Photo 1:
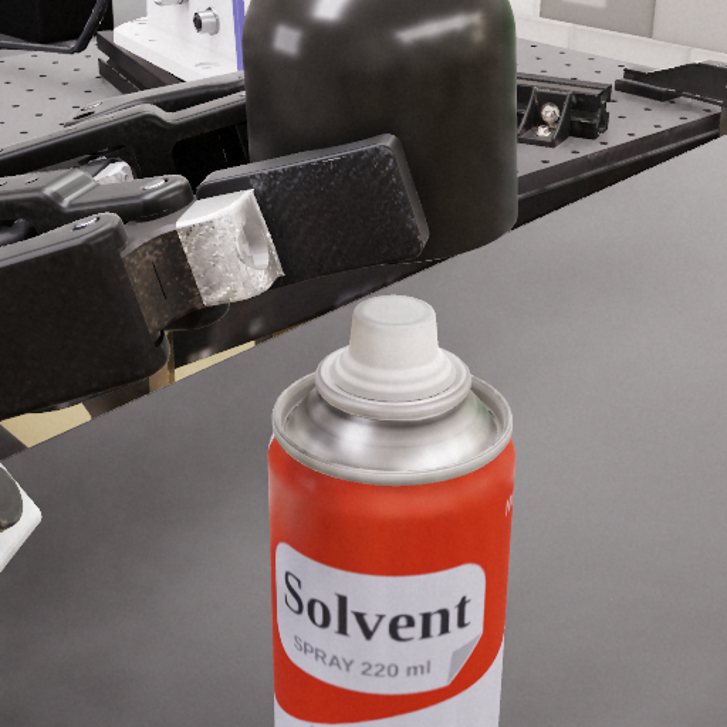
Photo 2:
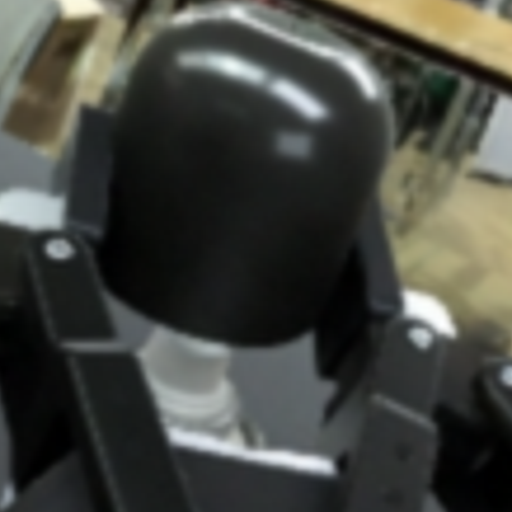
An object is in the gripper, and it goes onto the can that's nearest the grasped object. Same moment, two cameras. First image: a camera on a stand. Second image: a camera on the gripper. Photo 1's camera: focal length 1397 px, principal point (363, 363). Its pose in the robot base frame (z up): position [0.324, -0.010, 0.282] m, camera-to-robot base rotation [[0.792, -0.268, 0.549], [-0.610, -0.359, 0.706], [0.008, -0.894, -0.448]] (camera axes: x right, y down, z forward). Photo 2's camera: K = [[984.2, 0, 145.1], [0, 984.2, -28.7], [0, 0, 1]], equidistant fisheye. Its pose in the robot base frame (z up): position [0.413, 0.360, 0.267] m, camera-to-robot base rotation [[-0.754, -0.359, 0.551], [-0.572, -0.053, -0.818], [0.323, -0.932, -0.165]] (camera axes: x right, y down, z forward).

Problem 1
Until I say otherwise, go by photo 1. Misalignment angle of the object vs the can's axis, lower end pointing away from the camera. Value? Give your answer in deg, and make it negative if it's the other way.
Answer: -1
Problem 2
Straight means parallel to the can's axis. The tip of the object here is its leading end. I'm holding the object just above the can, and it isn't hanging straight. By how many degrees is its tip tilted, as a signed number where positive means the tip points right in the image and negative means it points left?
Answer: 3°
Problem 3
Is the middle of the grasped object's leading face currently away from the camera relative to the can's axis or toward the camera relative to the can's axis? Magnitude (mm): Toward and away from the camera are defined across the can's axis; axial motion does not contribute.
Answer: 7.0 mm away
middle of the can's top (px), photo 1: (394, 309)
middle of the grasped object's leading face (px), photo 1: (385, 216)
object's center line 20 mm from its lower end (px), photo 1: (381, 118)
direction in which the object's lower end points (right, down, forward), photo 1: [0.04, 0.90, 0.44]
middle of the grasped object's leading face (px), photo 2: (196, 267)
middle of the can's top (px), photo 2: (195, 335)
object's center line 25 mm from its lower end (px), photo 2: (241, 160)
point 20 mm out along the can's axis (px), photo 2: (229, 256)
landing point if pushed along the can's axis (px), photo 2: (168, 337)
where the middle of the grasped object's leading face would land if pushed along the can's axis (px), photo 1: (384, 295)
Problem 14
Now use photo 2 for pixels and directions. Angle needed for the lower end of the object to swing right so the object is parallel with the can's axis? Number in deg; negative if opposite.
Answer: +1
